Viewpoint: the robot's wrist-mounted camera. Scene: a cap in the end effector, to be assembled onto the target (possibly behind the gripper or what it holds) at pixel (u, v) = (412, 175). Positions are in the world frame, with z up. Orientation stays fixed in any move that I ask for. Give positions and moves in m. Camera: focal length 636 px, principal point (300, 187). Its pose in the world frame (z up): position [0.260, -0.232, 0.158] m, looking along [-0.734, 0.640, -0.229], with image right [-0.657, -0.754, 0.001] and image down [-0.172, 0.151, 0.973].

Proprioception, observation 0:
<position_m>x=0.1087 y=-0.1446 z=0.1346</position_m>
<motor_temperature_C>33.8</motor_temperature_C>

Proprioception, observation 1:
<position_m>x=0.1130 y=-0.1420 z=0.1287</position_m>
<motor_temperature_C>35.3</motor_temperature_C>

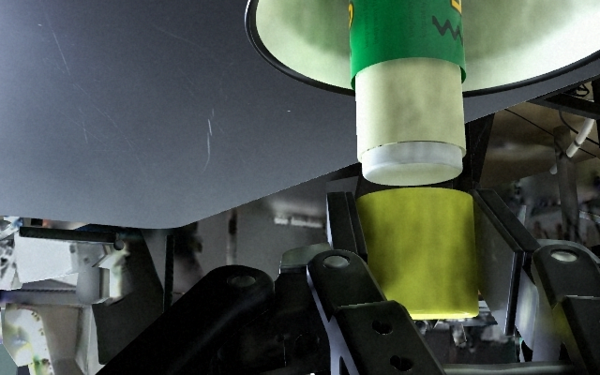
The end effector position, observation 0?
x=0.1087 y=-0.1446 z=0.1346
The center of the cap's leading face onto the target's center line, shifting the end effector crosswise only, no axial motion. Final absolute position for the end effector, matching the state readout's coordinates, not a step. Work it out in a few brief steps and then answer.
Now at x=0.1130 y=-0.1420 z=0.1287
Move by x=0.0067 y=-0.0041 z=0.0000
x: 0.1130 + 0.0067 = 0.1197
y: -0.1420 - 0.0041 = -0.1461
z: 0.1287 + 0.0000 = 0.1287
Final answer: x=0.1197 y=-0.1461 z=0.1287
